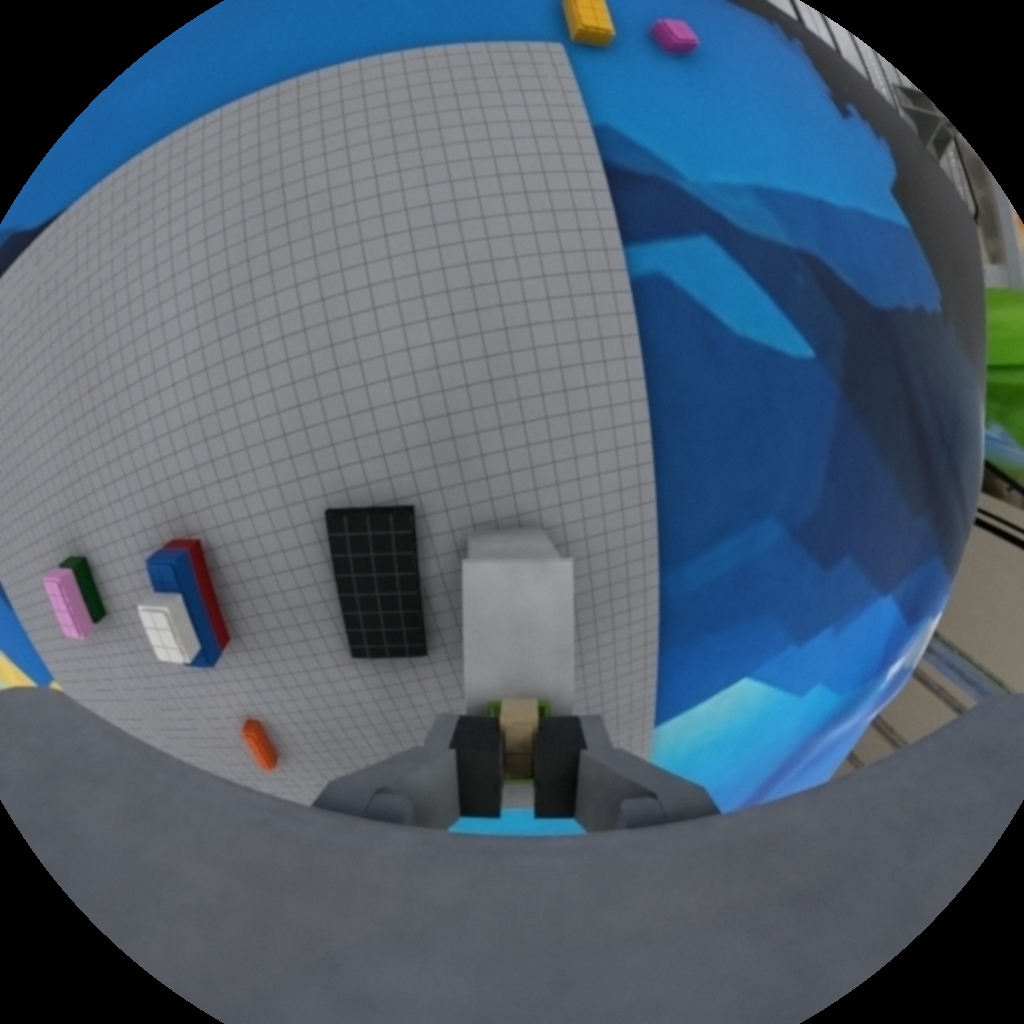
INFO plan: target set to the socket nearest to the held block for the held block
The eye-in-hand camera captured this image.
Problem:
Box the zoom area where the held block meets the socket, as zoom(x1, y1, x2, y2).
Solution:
zoom(410, 590, 640, 820)
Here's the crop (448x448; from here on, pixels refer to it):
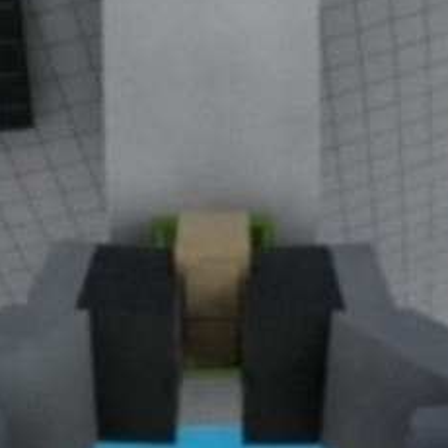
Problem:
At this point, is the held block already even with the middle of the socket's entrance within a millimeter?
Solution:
no
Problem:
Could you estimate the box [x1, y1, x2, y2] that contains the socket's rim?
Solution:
[157, 224, 267, 370]
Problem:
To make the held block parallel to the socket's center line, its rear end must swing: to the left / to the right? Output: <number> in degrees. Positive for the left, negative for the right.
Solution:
-1
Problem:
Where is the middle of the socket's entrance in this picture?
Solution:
(213, 301)
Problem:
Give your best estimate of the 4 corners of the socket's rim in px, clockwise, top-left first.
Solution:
(157, 225), (267, 224), (265, 369), (161, 370)
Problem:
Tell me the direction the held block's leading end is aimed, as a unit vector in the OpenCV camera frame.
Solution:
[0.04, 0.05, 1.00]
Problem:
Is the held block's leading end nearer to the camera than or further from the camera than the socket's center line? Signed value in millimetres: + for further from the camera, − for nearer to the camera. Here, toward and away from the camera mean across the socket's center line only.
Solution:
-7.7
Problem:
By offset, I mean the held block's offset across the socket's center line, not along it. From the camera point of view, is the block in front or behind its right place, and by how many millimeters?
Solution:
In front, 7.7 mm
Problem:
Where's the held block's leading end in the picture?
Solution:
(213, 270)
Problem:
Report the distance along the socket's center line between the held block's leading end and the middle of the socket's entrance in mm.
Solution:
7.4 mm
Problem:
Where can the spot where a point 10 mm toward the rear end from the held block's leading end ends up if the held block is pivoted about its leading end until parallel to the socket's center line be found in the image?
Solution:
(213, 305)
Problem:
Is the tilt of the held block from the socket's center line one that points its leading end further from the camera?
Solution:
no
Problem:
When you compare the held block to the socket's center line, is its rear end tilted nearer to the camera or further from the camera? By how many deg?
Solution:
further, 5°
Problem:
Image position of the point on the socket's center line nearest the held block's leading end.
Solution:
(212, 326)
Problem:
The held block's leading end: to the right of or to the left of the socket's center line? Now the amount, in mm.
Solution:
0.0 mm
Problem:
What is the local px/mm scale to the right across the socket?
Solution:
7.8
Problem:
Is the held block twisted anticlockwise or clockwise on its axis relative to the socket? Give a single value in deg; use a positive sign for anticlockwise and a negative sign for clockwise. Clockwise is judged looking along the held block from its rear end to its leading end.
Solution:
-1
